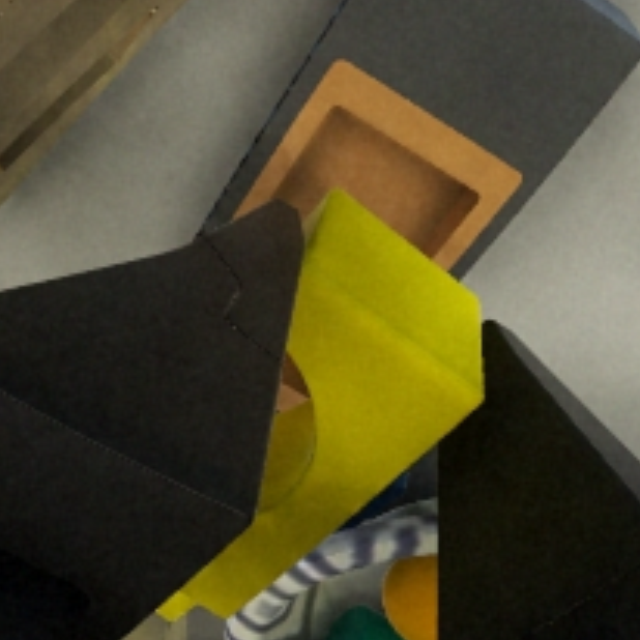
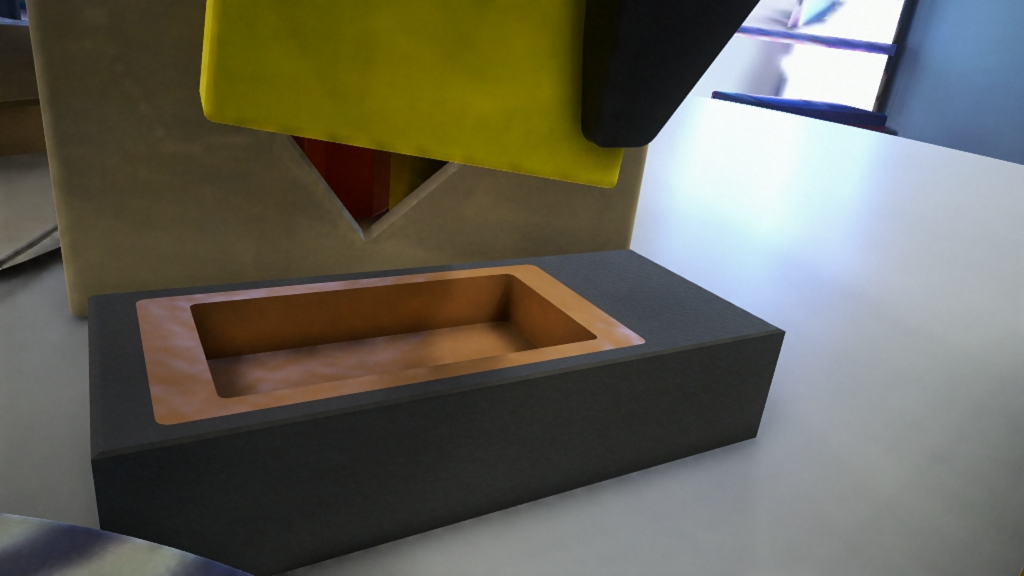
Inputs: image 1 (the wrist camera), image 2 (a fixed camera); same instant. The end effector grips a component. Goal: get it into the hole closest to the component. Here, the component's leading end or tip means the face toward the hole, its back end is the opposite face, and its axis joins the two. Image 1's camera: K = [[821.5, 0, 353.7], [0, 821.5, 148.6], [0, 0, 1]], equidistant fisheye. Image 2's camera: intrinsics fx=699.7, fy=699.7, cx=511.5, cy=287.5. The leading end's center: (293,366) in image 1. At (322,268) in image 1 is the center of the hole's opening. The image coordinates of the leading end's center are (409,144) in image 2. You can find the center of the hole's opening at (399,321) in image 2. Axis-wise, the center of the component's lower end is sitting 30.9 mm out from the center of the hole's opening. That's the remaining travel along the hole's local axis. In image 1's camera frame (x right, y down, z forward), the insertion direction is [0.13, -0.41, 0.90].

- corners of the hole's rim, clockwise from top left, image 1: (334,101), (483,196), (313,400), (185,327)
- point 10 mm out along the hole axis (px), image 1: (313,297)
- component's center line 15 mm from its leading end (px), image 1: (278,417)
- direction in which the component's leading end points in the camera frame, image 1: [0.09, -0.28, 0.96]
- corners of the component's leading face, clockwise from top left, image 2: (198,97), (537,158), (617,190), (202,121)
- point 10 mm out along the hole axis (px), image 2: (401,268)
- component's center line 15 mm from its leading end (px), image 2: (426,45)
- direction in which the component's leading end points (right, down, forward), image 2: [-0.21, 0.94, 0.26]
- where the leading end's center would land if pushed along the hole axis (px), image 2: (399,322)
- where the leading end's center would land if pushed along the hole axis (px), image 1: (323,268)
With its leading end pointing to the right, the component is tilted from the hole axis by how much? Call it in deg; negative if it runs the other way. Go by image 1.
0
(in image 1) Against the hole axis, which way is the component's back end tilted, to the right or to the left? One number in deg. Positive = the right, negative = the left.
0
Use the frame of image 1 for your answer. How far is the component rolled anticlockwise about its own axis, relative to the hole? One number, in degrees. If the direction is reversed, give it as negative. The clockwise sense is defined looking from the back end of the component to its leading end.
-6
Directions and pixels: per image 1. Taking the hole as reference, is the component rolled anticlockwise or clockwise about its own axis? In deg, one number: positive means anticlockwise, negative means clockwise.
-6
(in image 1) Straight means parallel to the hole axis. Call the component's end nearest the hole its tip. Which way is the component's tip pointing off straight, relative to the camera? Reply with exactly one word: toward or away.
away
